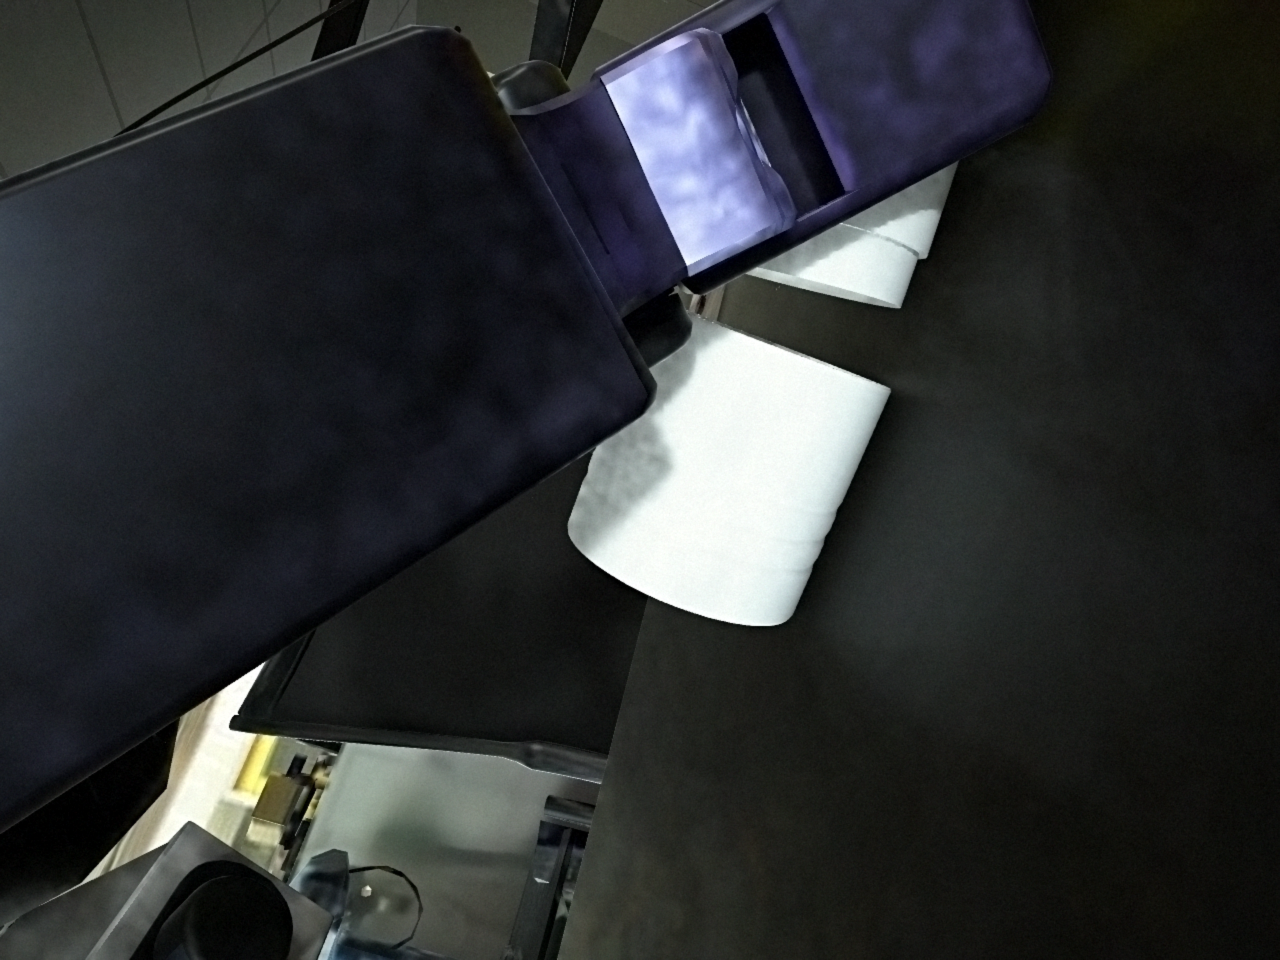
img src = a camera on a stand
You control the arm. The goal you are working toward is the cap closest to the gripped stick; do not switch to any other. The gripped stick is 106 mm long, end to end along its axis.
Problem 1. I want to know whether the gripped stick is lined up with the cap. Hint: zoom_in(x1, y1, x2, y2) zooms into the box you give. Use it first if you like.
zoom_in(520, 110, 970, 560)
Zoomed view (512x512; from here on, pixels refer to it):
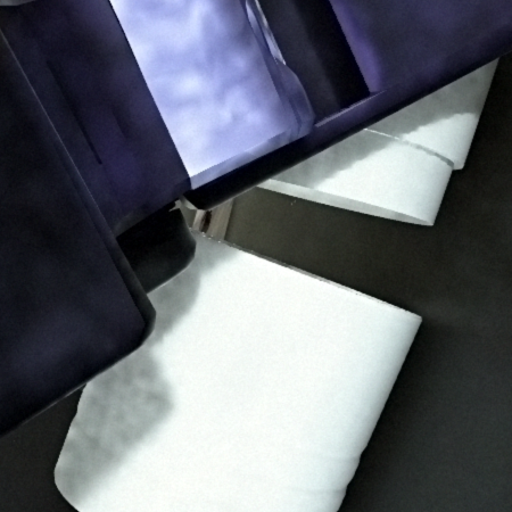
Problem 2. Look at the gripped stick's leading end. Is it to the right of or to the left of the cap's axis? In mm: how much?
right, 0.4 mm
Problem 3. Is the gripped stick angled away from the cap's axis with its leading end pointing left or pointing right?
right
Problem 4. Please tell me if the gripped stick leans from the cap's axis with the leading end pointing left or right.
right
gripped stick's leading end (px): (312, 200)
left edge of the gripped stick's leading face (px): (196, 172)
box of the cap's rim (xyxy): [157, 217, 411, 313]
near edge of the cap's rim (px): (282, 266)
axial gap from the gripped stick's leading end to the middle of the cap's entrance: 7.0 mm
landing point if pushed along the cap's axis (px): (286, 265)
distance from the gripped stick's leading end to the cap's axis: 0.4 mm
